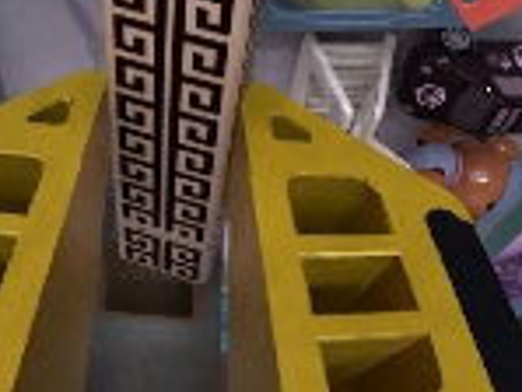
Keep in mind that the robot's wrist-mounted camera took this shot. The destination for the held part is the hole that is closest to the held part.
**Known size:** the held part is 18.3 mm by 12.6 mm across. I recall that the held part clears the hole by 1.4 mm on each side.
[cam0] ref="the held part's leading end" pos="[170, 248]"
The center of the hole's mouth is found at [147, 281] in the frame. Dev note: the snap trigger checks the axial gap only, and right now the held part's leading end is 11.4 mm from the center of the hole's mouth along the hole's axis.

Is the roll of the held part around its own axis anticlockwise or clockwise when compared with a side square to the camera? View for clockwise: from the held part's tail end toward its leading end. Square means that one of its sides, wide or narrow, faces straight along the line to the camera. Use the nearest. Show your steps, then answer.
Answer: Across its leading end, its midline runs from [129, 235] to [213, 261]
Square to the camera, that would run from [126, 245] to [215, 250]
So it's rolled about 17° clockwise
Final answer: Clockwise
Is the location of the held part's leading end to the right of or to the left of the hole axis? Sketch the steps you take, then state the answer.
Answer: Leading end at [170, 248], hole at [147, 281]
Gap along the axis ≈ 11.4 mm
Pushed straight in, it lands at [169, 268]
Its miss has a component of 22.3 px to the right
Scale that way ≈ 4.7 px/mm
Offset = 22.3 / 4.7 = 4.7 mm
Final answer: Right
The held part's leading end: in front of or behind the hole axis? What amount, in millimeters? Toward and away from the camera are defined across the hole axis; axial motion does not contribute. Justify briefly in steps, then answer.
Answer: Leading end at [170, 248], hole at [147, 281]
Gap along the axis ≈ 11.4 mm
Pushed straight in, it lands at [169, 268]
Its miss has a component of 14.1 px away from the viewer
Scale that way ≈ 4.22 px/mm
Offset = 14.1 / 4.22 = 3.3 mm
Final answer: Behind, 3.3 mm
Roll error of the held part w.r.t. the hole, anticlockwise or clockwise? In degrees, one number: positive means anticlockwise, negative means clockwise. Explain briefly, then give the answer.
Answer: Across its leading end, its midline runs from [129, 235] to [213, 261]
Matched to the hole, that would run from [126, 244] to [215, 251]
So it's rolled about 15° clockwise
Final answer: -15
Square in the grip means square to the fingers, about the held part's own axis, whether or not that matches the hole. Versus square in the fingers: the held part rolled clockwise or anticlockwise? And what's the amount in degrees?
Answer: Clockwise, 16°
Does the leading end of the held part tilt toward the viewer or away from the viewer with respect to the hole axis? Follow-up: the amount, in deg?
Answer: Toward, 5°
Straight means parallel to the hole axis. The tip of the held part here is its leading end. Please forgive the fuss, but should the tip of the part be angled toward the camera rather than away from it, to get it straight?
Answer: No
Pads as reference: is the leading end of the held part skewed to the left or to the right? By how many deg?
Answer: 0°
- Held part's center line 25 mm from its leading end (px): [174, 181]
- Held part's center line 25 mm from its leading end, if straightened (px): [174, 193]
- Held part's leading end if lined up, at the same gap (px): [146, 263]
